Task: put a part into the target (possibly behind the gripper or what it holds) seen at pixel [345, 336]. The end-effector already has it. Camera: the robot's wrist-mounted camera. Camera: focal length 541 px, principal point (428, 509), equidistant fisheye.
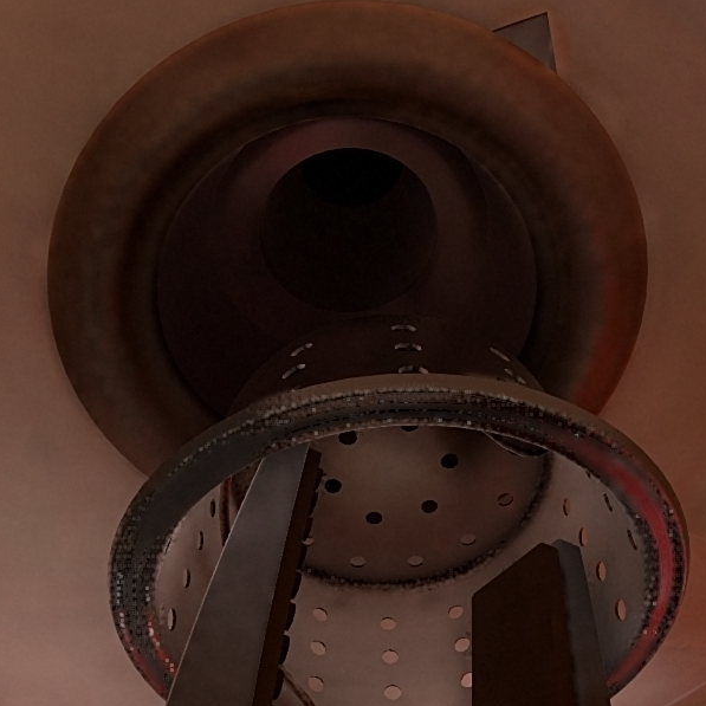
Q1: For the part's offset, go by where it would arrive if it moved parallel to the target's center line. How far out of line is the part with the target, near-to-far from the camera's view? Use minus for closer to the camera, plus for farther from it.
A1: +24 mm
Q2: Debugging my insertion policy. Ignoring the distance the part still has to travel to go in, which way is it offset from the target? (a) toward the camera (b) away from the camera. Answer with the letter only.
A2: b
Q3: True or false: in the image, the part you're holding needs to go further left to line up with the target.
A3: True
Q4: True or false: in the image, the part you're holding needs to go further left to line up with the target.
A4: True
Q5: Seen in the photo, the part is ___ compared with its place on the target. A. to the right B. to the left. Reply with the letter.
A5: A
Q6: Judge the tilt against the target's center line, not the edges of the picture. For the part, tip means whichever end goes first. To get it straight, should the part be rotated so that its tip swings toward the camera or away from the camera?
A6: Toward the camera
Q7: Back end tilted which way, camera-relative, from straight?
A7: Toward the camera.
